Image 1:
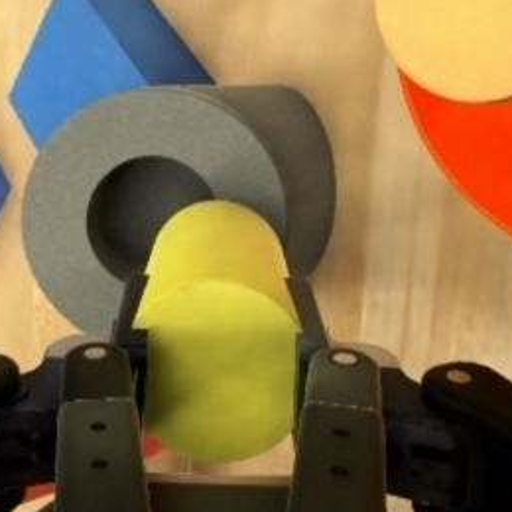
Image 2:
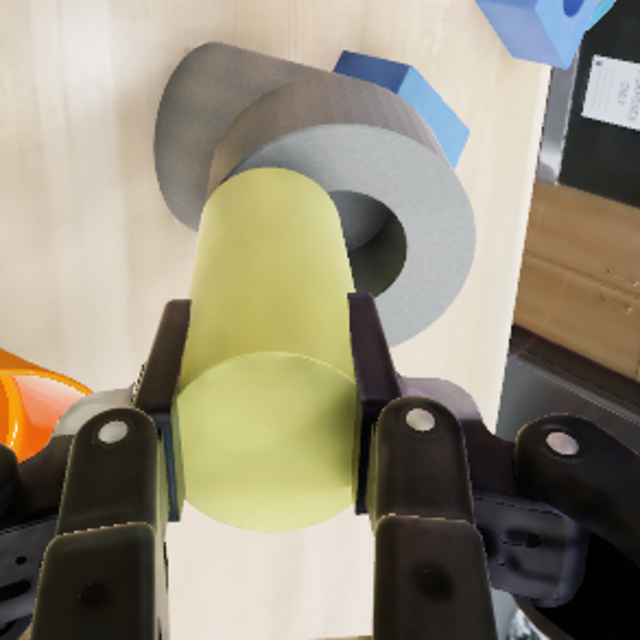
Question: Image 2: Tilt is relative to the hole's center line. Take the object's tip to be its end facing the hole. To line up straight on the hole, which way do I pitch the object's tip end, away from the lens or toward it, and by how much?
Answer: Toward the lens, 3°
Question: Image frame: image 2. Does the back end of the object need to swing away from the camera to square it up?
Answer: Yes
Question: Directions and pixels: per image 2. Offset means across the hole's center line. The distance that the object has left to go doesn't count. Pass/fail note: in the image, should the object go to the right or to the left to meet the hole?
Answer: To the right
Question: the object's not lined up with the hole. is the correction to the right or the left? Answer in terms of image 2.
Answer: to the right
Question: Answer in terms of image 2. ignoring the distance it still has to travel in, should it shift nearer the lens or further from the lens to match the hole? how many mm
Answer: further from the lens, 12.2 mm
